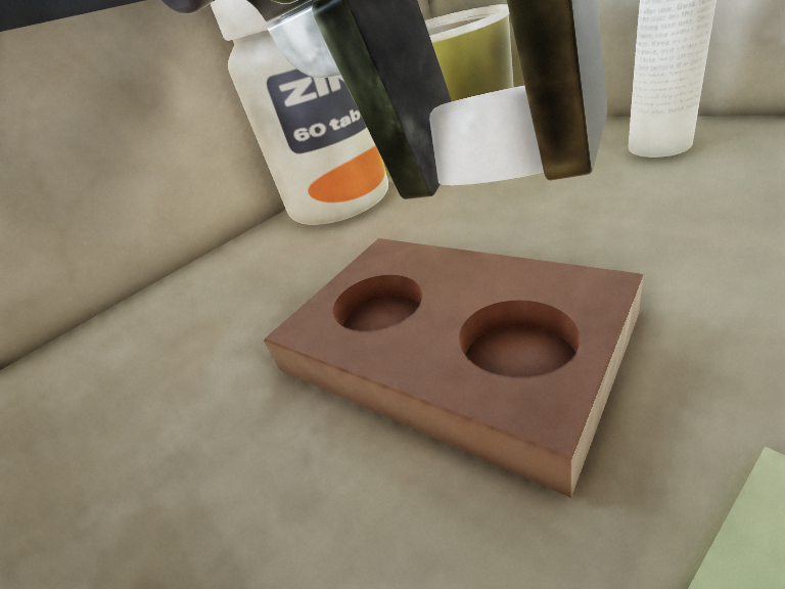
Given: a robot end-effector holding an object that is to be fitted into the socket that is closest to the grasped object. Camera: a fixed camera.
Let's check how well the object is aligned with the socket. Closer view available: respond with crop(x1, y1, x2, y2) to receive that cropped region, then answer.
crop(260, 0, 660, 400)
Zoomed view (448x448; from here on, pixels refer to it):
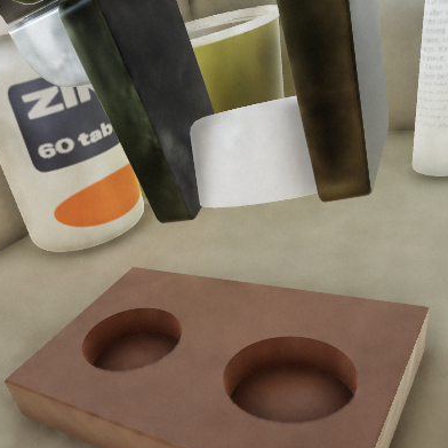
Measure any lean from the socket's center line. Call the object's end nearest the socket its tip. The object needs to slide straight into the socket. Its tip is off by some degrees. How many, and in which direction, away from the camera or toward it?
15.5 degrees, toward the camera.
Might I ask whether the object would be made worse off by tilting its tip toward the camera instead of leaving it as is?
Yes
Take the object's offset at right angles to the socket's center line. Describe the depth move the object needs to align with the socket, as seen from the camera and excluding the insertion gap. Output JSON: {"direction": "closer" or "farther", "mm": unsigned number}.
{"direction": "closer", "mm": 8.1}
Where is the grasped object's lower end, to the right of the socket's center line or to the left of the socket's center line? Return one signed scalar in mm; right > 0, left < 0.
-0.1
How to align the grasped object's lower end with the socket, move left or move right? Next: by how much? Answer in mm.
right, 0.1 mm
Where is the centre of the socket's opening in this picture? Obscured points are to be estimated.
(287, 375)
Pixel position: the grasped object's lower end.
(269, 193)
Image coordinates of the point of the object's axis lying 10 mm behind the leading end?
(263, 131)
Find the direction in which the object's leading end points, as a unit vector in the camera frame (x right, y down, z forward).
[0.18, 0.92, 0.34]
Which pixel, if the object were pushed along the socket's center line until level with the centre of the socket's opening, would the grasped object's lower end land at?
(284, 349)
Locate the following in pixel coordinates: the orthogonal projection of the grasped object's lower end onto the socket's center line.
(272, 212)
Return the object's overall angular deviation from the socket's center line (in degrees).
15.5°
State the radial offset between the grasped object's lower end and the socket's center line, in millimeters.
8.1 mm
